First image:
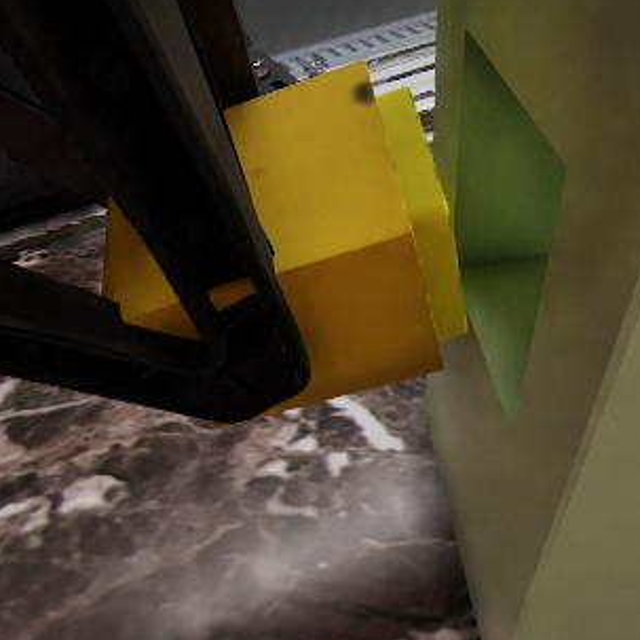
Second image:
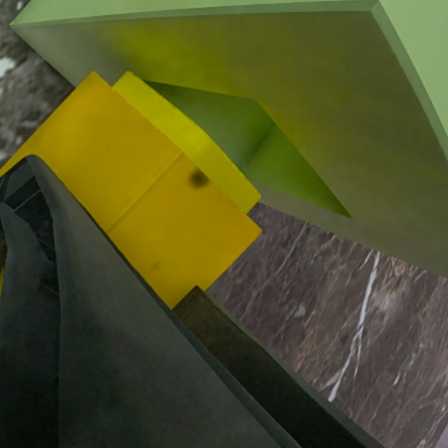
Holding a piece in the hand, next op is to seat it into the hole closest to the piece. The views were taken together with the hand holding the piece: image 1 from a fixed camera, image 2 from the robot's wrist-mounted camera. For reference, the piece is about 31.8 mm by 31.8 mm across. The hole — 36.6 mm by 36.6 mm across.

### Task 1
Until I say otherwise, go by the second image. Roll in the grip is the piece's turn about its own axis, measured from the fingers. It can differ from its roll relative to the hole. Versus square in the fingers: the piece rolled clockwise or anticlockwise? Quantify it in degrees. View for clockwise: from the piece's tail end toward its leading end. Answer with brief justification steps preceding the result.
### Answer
Across its leading end, its midline runs from (159, 103) to (239, 169)
Square in the fingers, that would run from (167, 112) to (230, 160)
So it's rolled about 13° clockwise
=> Clockwise, 13 degrees

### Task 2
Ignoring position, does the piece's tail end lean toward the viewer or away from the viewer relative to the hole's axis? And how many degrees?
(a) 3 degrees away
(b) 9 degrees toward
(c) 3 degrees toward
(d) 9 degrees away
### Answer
d

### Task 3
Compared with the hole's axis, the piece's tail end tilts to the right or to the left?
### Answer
Left

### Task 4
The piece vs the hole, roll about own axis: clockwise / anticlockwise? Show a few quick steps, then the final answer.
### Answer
Across its leading end, its midline runs from (159, 103) to (239, 169)
Matched to the hole, that would run from (168, 112) to (229, 159)
So it's rolled about 14° clockwise
=> Clockwise

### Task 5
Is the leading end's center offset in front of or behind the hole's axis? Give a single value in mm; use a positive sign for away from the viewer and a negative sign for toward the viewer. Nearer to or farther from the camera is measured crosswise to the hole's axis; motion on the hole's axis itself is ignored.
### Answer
-3.7

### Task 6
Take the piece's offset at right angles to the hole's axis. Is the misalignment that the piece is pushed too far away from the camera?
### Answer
No
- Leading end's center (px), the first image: (439, 215)
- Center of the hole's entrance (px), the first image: (489, 233)
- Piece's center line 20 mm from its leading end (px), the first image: (306, 256)
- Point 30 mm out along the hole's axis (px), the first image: (257, 265)
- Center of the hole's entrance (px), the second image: (244, 147)
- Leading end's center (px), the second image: (195, 133)
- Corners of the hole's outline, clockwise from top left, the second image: (139, 79), (255, 99), (354, 219), (237, 176)
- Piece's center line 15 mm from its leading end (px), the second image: (140, 191)
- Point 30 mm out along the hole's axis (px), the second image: (153, 273)
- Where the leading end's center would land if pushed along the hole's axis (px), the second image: (208, 115)
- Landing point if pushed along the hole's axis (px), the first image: (470, 211)
